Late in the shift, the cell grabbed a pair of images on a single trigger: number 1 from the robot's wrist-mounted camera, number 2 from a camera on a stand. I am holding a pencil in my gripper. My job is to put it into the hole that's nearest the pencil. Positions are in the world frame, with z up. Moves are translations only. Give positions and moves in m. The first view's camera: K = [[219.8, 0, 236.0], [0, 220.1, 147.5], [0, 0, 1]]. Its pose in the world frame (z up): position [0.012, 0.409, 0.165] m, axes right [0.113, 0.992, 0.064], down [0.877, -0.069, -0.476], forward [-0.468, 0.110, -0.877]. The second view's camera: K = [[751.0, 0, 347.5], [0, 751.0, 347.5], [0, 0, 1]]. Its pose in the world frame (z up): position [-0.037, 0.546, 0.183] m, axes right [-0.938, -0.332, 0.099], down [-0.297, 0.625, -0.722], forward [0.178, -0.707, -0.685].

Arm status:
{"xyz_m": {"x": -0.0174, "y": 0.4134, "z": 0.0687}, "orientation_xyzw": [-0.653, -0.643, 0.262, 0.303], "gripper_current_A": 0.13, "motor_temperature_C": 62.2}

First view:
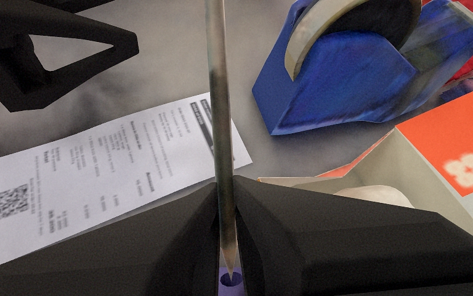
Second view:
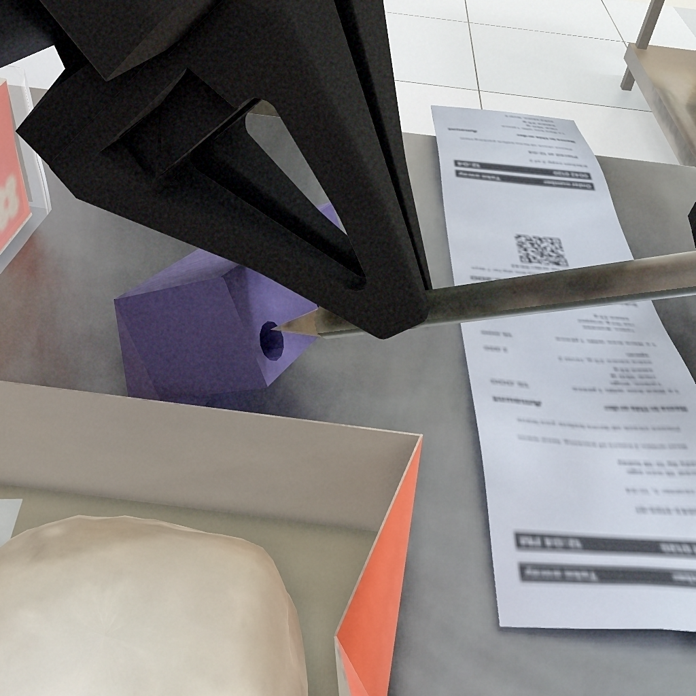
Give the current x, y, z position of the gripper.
{"x": -0.0174, "y": 0.4134, "z": 0.0687}
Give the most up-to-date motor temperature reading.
62.2 C
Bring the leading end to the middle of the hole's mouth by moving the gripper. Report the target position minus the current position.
{"x": -0.0008, "y": 0.0004, "z": -0.0034}
